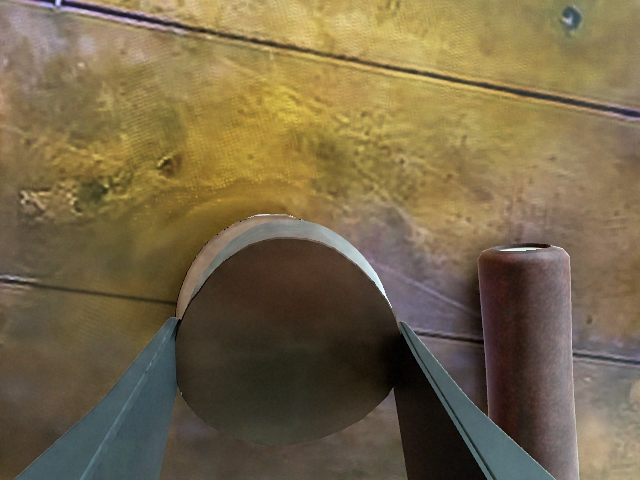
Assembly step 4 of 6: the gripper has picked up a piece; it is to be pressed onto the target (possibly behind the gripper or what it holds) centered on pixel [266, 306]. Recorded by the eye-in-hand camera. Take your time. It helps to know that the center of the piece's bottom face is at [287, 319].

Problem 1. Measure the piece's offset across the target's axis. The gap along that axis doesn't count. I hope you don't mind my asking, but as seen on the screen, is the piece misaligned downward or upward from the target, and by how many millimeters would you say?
Upward, 0.9 mm
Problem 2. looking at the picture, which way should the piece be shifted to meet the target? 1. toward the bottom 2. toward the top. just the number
1
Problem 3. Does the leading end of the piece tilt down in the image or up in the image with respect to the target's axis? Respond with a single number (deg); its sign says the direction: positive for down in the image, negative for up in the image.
-14
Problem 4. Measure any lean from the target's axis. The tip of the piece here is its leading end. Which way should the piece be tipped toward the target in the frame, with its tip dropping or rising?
dropping
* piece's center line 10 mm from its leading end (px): [287, 336]
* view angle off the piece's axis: 30°
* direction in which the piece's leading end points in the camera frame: [-0.07, -0.33, 0.94]
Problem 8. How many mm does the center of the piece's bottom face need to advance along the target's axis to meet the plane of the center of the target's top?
Can't tell exactly from nearly end-on: about 16 to 33 mm. A side view would help.
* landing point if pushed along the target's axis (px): [286, 303]
